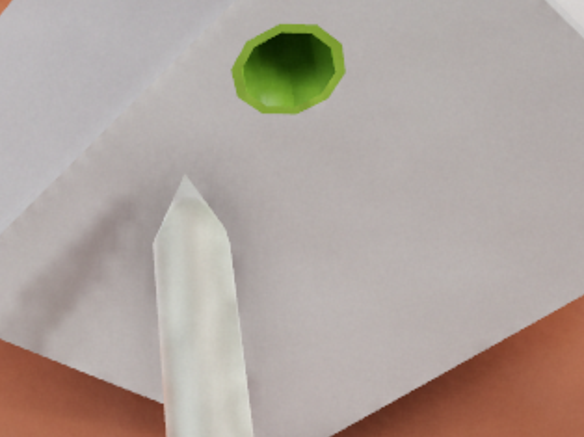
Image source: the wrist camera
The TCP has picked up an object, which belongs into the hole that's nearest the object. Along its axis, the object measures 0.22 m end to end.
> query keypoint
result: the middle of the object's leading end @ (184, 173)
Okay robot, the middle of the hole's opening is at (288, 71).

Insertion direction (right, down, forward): [-0.07, -0.84, 0.54]
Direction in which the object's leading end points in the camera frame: [-0.08, -0.84, 0.54]
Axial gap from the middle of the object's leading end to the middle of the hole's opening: 4.2 mm
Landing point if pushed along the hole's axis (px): (181, 128)
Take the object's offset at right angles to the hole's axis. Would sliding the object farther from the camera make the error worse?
Yes
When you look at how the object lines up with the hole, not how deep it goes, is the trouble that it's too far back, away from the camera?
Yes
